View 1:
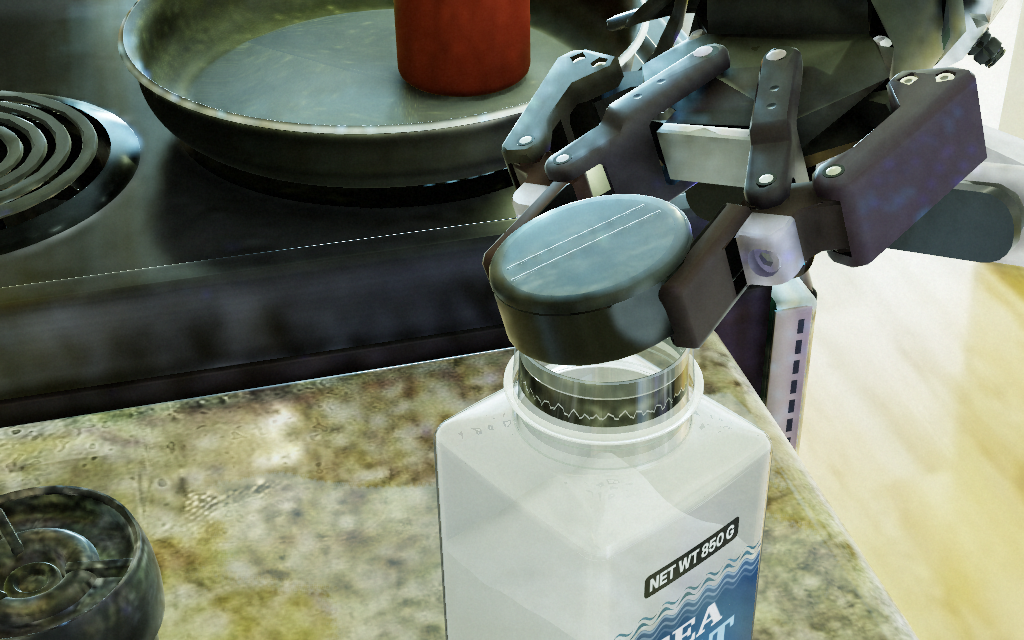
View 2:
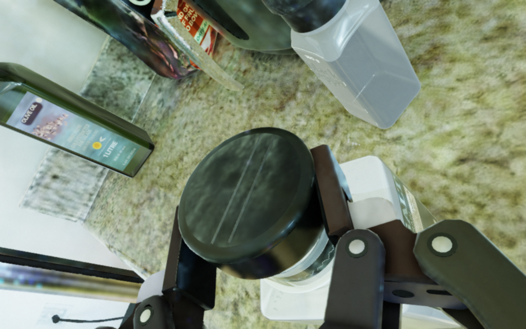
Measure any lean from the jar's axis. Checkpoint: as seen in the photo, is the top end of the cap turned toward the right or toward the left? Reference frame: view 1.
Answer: left
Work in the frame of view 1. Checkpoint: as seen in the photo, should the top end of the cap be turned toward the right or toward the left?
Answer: right
